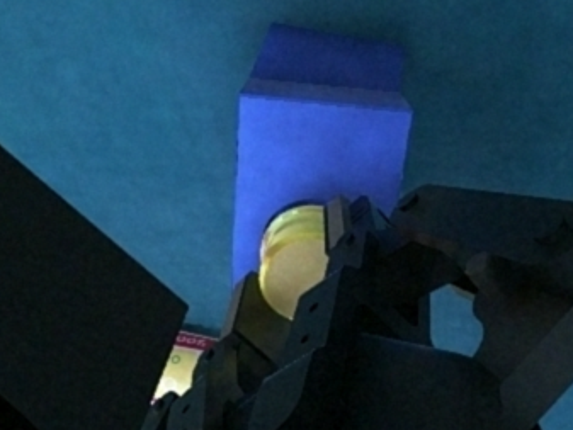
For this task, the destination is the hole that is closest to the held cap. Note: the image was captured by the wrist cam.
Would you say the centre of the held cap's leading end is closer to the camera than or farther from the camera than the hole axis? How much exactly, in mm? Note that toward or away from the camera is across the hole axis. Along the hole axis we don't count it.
Closer, 3.7 mm
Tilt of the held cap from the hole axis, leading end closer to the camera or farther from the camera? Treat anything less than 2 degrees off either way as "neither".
neither
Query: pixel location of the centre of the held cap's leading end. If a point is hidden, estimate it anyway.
(310, 251)
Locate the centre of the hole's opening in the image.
(310, 244)
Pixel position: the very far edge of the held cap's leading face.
(310, 295)
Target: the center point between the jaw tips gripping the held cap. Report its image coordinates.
(309, 267)
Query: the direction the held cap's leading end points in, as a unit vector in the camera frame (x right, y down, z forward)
[0.01, -0.45, 0.89]
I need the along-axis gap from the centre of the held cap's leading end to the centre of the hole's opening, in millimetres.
13.8 mm
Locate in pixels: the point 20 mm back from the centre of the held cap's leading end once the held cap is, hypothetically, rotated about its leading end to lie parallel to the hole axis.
(310, 278)
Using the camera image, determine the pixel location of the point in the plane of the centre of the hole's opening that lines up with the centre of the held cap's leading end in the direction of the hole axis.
(310, 235)
